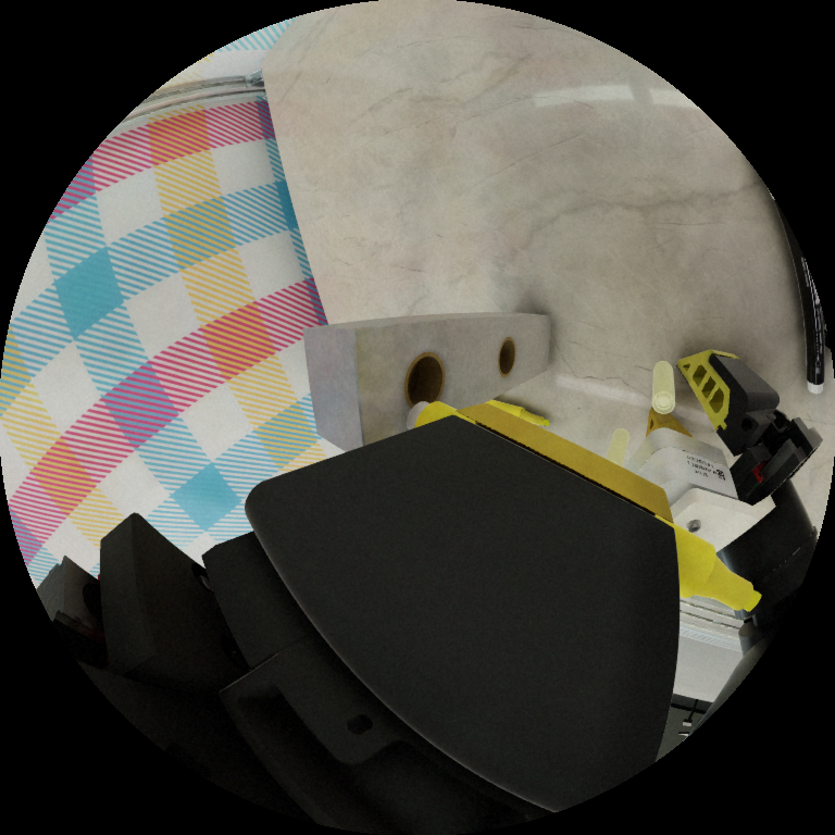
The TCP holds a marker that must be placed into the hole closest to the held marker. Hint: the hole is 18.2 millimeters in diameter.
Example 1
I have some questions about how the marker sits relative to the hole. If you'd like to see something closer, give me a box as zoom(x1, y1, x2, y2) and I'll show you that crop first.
zoom(320, 320, 500, 500)
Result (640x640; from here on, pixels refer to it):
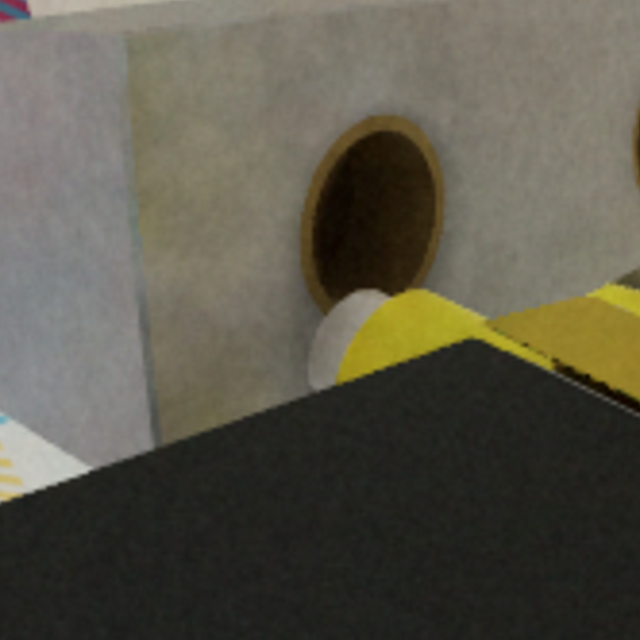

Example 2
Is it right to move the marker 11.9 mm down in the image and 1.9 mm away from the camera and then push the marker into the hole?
No. That move goes the wrong way. Tilt the marker's back end 8.5 deg up in the image, pivoting on its leading end. Shift the marker 11.9 mm up in the image and 1.9 mm away from the camera. Then slide it straight in.
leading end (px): [349, 343]
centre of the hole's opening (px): [377, 223]
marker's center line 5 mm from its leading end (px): [387, 364]
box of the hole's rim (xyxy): [312, 130, 435, 313]
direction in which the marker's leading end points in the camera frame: [-0.70, -0.39, 0.60]
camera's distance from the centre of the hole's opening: 10.0 cm
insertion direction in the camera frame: [-0.73, -0.25, 0.64]
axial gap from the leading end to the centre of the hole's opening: 2.1 mm
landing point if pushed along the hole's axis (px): [332, 338]
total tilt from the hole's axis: 8.6 deg
